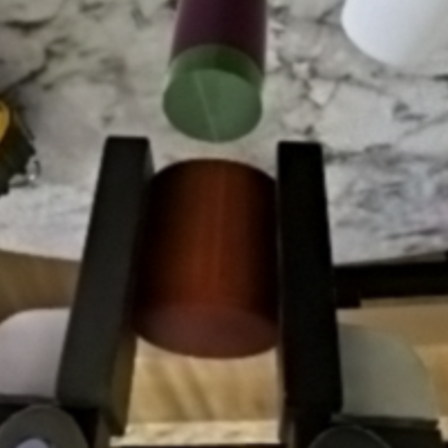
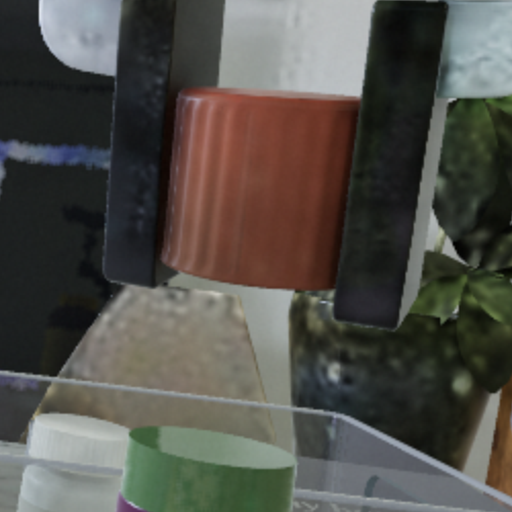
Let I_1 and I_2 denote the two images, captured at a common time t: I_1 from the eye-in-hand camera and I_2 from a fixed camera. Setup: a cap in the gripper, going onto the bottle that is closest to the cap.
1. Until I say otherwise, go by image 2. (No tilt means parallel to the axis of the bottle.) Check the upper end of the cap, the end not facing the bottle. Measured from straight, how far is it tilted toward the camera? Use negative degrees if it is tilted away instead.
9.1°
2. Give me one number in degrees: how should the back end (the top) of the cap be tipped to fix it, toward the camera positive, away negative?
-9.1°
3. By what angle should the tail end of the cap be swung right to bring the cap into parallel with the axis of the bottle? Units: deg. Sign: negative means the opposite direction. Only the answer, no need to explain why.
0.7
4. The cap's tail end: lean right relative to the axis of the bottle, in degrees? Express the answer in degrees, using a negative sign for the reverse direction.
-0.7
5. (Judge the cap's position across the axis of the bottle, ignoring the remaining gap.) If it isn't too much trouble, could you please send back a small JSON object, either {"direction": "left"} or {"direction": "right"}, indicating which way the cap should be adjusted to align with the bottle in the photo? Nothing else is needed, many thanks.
{"direction": "left"}
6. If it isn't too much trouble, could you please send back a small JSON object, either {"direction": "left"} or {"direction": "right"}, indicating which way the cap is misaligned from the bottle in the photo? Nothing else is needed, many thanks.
{"direction": "right"}
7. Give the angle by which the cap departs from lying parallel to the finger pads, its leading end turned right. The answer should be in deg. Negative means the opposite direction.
-0.2
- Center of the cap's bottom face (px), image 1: (215, 195)
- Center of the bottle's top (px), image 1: (212, 107)
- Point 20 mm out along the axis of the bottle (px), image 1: (203, 189)
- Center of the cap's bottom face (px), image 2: (257, 268)
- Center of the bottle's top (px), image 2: (211, 445)
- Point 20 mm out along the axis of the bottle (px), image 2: (232, 287)
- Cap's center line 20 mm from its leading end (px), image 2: (276, 108)
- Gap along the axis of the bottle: 22.6 mm
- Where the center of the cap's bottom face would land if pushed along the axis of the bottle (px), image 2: (234, 447)
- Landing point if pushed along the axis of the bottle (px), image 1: (223, 101)
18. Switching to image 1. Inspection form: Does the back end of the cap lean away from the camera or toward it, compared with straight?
The back end leans 8.9° away from the camera.
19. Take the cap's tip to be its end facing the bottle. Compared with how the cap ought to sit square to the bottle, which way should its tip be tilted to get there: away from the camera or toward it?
Away from the camera
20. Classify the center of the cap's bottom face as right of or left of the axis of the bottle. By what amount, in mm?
Right, 2.2 mm
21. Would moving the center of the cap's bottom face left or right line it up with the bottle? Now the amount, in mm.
Left, 2.2 mm
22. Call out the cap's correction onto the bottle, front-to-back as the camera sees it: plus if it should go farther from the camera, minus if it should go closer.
+2.1 mm
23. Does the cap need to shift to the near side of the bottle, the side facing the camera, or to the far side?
far
